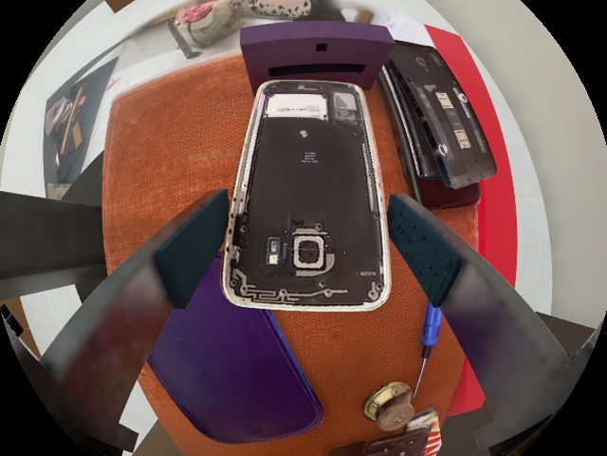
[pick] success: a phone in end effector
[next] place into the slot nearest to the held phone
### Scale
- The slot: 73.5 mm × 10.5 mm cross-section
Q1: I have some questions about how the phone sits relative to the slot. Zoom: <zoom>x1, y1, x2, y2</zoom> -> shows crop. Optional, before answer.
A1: <zoom>170, 20, 530, 380</zoom>
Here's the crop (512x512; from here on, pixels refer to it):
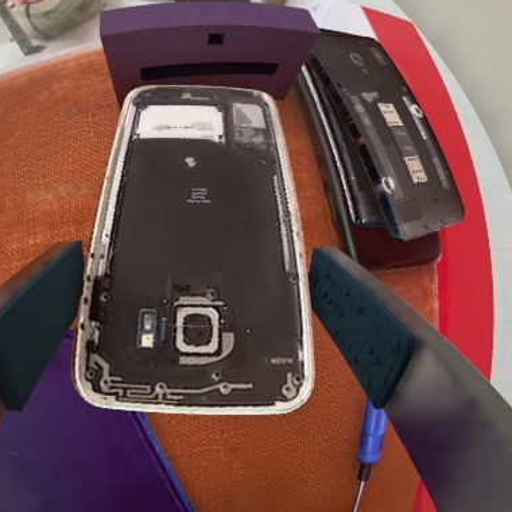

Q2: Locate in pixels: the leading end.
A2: (201, 91)

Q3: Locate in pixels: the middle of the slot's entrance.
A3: (211, 68)

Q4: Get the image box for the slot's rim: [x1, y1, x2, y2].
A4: [139, 63, 279, 81]

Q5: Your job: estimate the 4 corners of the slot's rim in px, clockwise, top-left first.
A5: (139, 68), (279, 63), (274, 75), (141, 81)

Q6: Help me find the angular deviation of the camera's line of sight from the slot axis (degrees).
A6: 48°

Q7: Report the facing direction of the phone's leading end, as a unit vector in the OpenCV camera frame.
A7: [0.03, -0.95, 0.32]

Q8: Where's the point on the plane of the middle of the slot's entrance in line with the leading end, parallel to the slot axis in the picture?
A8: (196, 69)

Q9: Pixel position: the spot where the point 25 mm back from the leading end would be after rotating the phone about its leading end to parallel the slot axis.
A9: (209, 131)

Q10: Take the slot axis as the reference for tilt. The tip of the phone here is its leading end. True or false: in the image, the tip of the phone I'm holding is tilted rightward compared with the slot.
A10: True

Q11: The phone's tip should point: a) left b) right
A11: a

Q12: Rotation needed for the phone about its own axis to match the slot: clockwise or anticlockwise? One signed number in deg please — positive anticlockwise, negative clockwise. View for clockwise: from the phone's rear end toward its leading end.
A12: -1

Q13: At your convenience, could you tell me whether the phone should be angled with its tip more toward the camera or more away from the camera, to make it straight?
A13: Toward
